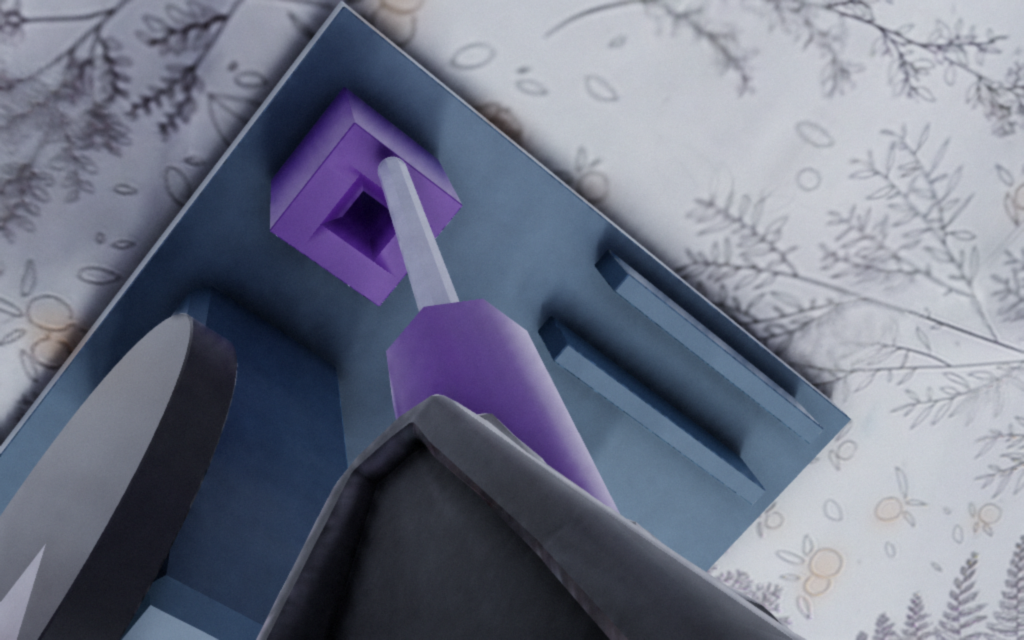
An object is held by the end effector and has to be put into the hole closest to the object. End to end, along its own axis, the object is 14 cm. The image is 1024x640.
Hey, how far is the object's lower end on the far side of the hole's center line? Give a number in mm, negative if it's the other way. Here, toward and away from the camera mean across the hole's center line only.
-8.8

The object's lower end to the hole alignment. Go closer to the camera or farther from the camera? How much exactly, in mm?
Farther, 8.8 mm

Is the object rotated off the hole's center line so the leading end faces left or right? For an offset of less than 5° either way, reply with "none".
none

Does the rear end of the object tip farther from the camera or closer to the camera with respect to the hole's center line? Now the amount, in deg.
Farther, 1°
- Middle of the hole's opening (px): (367, 217)
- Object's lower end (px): (391, 167)
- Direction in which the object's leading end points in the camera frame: [-0.19, -0.39, 0.90]
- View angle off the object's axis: 16°
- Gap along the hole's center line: 2.7 mm
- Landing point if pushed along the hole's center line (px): (389, 163)
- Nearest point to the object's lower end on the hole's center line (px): (368, 222)
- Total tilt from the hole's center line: 1°
